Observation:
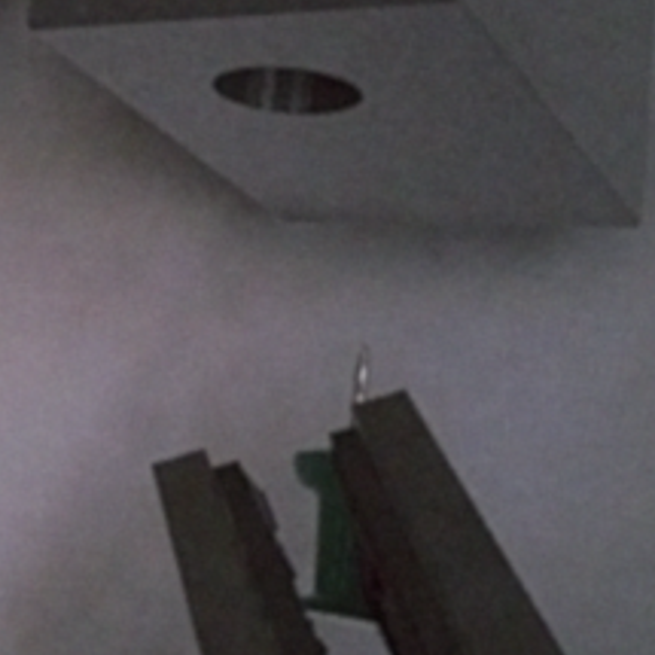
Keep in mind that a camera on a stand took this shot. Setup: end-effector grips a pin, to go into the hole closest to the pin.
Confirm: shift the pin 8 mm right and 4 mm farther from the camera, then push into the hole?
No. That move goes the wrong way. Move the pin 8 mm left and 4 mm farther from the camera. Then push it straight in.
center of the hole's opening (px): [286, 91]
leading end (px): [365, 343]
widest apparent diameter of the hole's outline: 152 px
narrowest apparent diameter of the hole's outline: 48 px
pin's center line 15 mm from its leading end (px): [345, 529]
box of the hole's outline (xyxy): [211, 65, 363, 115]
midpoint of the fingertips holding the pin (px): [308, 532]
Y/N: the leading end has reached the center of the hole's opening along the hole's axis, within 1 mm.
no
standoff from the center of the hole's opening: 22 mm
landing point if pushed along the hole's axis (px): [392, 83]
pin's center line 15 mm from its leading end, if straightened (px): [346, 529]
